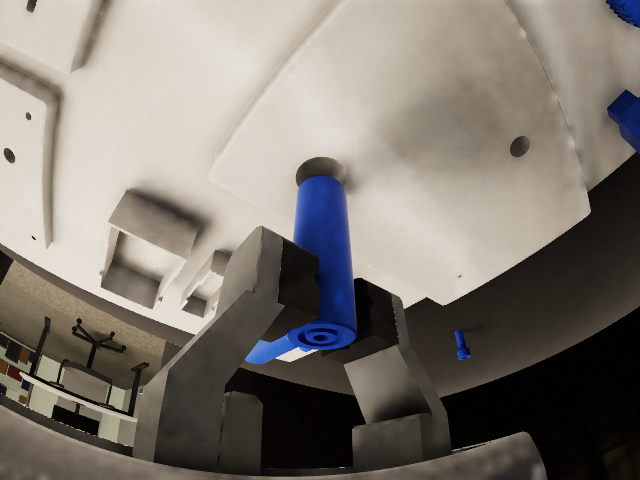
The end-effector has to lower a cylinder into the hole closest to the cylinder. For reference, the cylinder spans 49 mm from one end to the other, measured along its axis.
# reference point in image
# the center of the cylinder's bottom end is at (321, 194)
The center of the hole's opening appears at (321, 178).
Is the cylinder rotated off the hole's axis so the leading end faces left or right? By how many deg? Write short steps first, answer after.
Leading end at (321, 194)
30 mm back along its center line: (321, 269)
If it were straight, that would be at (325, 269)
The difference has a component of 3.8 px left
At about 3.87 px/mm, that's 3.8 / 3.87 = 1.0 mm
Its back end leans asin(1.0 / 30) = 2° that way, so its leading end points right
Final answer: Right, 2 degrees
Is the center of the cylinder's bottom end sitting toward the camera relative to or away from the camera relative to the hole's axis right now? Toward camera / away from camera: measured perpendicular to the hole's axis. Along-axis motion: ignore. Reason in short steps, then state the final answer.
Leading end at (321, 194), hole at (321, 178)
Gap along the axis ≈ 4.3 mm
Pushed straight in, it lands at (321, 186)
Its miss has a component of 8.3 px away from the camera
Scale that way ≈ 2.37 px/mm
Offset = 8.3 / 2.37 = 3.5 mm
Final answer: Away
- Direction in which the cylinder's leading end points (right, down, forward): [0.01, -0.74, 0.67]
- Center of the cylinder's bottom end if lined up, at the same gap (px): (321, 186)
